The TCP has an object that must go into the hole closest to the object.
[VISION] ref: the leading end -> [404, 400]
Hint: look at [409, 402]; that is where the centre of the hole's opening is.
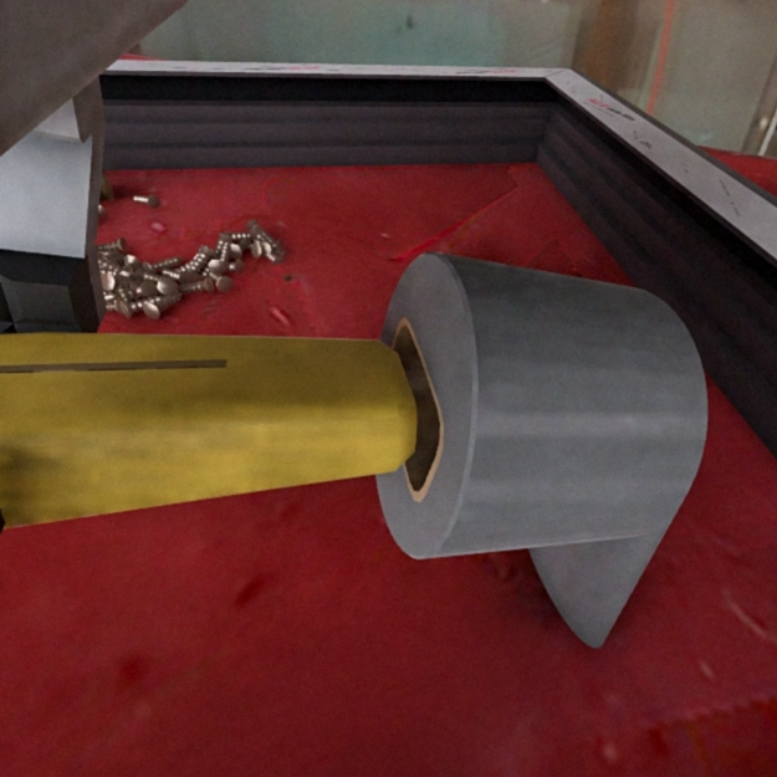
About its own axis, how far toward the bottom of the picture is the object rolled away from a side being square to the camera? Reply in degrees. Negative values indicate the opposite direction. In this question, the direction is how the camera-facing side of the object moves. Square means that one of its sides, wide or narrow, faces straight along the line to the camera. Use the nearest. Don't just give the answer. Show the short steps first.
Across its leading end, its midline runs from [403, 427] to [406, 370]
Square to the camera, that would run from [406, 433] to [403, 366]
So it's rolled about 32° toward the bottom of the picture
Final answer: 32

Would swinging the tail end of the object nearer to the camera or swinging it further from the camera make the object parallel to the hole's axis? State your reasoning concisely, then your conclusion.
If it were straight, the object would be seen about 72° from end-on
It's seen about 81° from end-on
Its tail end leans 81 - 72 = 9° further from the camera, so its leading end points nearer to the camera
Final answer: nearer

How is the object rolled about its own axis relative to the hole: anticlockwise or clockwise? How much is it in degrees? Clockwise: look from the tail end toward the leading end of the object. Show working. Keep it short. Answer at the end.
Across its leading end, its midline runs from [403, 427] to [406, 370]
Matched to the hole, that would run from [402, 423] to [407, 374]
So it's rolled about 12° anticlockwise
Final answer: 12° anticlockwise

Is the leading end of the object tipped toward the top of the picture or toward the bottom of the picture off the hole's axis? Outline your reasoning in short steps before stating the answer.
Leading end at [404, 400]
50 mm back along its center line: [64, 419]
If it were straight, that would be at [43, 385]
The difference has a component of 35.0 px toward the bottom of the picture
At about 7.19 px/mm, that's 35.0 / 7.19 = 4.9 mm
Its tail end leans asin(4.9 / 50) = 6° that way, so its leading end points toward the top of the picture
Final answer: up

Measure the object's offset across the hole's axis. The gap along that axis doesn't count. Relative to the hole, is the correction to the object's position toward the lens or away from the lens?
Away from the lens

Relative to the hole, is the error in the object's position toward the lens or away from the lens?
Toward the lens
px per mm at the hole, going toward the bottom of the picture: 5.5
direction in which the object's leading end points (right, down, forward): [0.95, -0.05, 0.30]
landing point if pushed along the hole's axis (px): [414, 400]
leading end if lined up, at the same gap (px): [400, 402]
